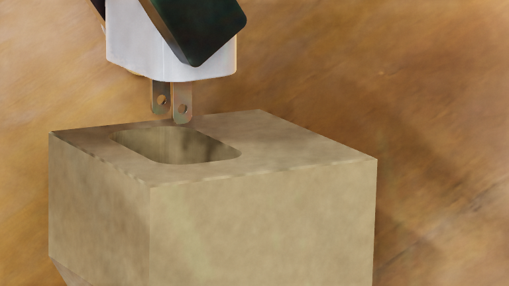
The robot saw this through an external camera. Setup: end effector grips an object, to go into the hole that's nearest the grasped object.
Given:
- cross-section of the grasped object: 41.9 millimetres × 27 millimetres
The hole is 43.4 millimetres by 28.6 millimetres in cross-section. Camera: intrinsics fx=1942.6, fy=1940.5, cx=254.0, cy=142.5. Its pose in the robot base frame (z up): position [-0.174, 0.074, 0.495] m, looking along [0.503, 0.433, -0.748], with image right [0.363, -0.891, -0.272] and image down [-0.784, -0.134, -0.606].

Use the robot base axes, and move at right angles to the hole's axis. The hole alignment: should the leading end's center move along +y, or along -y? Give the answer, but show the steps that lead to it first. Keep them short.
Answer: Move right ≈ 1.1 mm, along [0.37, -0.87, -0.31]
Move to the far side ≈ -0.6 mm, along [0.67, 0.49, -0.56]
y: 1.1 × -0.87 + -0.6 × 0.49 = -1.3 mm
Answer: -y
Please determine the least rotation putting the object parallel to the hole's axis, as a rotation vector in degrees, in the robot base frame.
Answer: [1, 2, 0]
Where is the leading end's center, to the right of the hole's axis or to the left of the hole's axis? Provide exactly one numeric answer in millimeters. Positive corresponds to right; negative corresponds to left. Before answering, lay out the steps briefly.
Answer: Leading end at (171, 118), hole at (174, 144)
Gap along the axis ≈ 7.8 mm
Pushed straight in, it lands at (170, 144)
Its miss has a component of 3.6 px left
Scale that way ≈ 3.39 px/mm
Offset = 3.6 / 3.39 = 1.1 mm
Answer: -1.1
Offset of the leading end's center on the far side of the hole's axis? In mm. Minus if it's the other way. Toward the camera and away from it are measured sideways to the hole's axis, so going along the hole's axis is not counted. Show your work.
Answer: Leading end at (171, 118), hole at (174, 144)
Gap along the axis ≈ 7.8 mm
Pushed straight in, it lands at (170, 144)
Its miss has a component of 0.5 px to the far side
Scale that way ≈ 0.84 px/mm
Offset = 0.5 / 0.84 = 0.6 mm
Answer: +0.6
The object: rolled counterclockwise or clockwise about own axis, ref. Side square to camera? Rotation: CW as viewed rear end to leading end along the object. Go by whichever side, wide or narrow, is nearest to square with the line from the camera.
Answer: Counterclockwise
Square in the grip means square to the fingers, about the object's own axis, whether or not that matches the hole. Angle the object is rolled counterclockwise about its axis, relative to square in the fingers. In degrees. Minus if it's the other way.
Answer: +1
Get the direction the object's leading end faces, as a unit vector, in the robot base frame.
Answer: [-0.62, -0.01, -0.78]
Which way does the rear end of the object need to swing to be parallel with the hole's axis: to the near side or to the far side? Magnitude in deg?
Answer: Far side, 1°
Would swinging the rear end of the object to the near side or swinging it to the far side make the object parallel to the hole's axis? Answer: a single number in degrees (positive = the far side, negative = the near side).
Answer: +1
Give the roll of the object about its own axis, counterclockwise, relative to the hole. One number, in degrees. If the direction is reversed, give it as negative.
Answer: +2
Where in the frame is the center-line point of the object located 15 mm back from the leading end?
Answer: (170, 68)
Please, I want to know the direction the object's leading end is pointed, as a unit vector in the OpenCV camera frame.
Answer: [0.00, 0.96, 0.27]
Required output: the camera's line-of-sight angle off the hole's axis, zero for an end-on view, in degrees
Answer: 76°
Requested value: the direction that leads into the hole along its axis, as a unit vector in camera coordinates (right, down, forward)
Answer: [-0.03, 0.97, 0.25]
